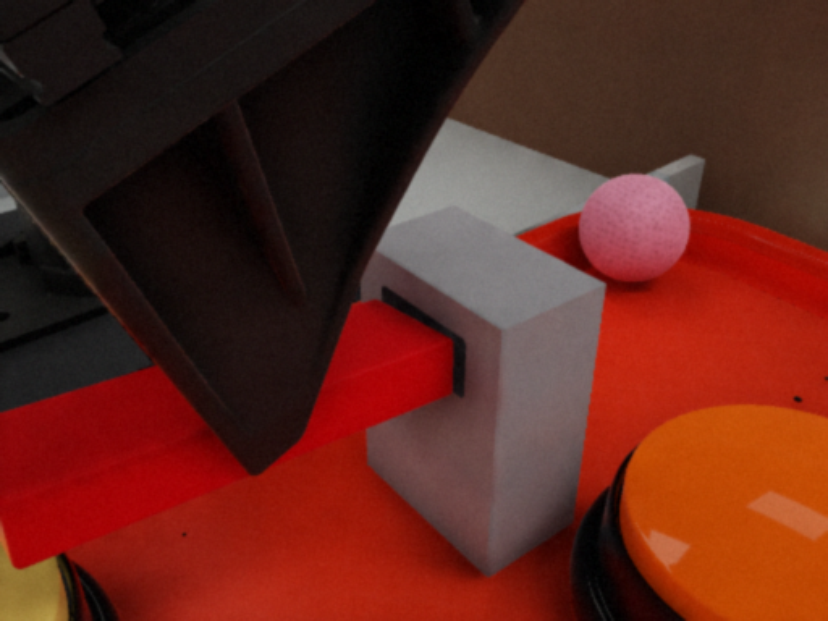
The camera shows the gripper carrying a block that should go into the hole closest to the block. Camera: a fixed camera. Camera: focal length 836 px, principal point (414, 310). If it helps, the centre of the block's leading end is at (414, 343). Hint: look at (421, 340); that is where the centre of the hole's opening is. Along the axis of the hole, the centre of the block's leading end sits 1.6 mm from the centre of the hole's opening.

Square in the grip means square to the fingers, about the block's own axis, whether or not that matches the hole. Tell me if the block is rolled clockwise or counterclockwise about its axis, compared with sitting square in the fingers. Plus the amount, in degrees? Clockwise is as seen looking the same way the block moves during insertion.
Counterclockwise, 7°
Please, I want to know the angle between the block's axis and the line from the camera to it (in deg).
57°
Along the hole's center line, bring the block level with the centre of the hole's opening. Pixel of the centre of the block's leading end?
(420, 341)
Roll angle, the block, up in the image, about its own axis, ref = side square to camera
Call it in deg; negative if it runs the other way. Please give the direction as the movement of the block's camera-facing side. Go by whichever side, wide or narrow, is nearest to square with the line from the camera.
-32
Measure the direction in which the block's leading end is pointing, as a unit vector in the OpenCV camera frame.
[0.79, -0.26, 0.56]
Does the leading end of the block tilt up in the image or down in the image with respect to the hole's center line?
Down
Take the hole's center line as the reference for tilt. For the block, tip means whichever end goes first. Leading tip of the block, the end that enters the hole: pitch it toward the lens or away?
Toward the lens
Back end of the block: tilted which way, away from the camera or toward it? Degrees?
Toward the camera, 3°
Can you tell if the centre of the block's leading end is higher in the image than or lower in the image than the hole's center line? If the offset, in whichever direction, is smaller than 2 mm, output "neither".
neither
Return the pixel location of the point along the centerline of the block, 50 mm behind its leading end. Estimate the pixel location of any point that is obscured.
(209, 416)
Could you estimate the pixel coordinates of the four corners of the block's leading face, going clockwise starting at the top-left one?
(376, 296), (456, 338), (455, 395), (378, 348)
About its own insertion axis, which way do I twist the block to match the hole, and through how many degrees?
Clockwise, through 6 degrees.
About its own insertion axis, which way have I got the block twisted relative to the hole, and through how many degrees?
Counterclockwise, through 6 degrees.
